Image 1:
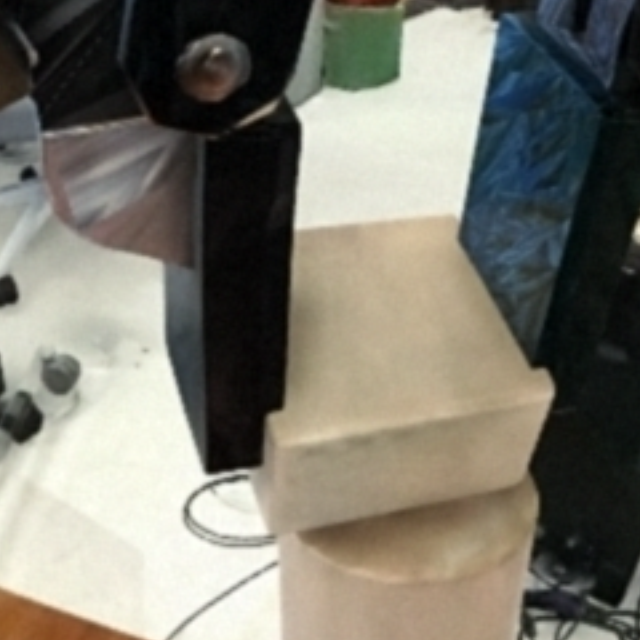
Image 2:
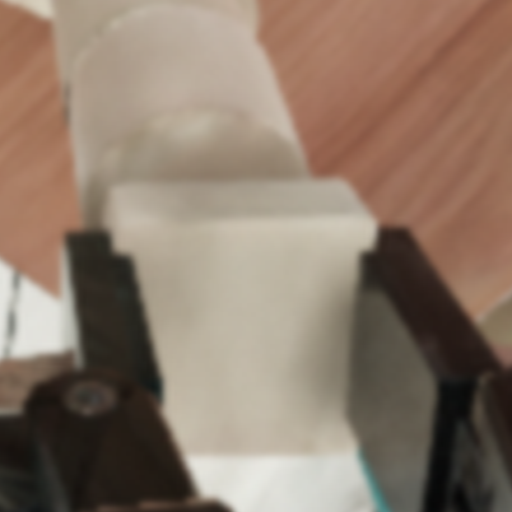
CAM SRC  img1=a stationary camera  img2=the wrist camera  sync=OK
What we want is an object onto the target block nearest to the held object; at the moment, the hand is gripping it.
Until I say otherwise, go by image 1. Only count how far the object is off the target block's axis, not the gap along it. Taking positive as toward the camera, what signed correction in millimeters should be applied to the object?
+7.4 mm
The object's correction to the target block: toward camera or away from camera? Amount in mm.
Toward camera, 7.4 mm.
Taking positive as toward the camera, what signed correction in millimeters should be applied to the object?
+7.4 mm
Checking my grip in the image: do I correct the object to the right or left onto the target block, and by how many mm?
Right, 5.9 mm
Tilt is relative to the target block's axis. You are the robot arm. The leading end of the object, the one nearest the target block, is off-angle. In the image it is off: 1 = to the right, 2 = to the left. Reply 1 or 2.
2
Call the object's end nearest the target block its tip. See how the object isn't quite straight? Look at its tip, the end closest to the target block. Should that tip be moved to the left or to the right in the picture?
Right
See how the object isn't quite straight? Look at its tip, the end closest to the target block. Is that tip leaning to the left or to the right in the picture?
Left
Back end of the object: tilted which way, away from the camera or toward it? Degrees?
Toward the camera, 11°
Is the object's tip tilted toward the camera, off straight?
No.
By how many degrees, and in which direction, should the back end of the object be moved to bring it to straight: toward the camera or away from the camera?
11°, away from the camera
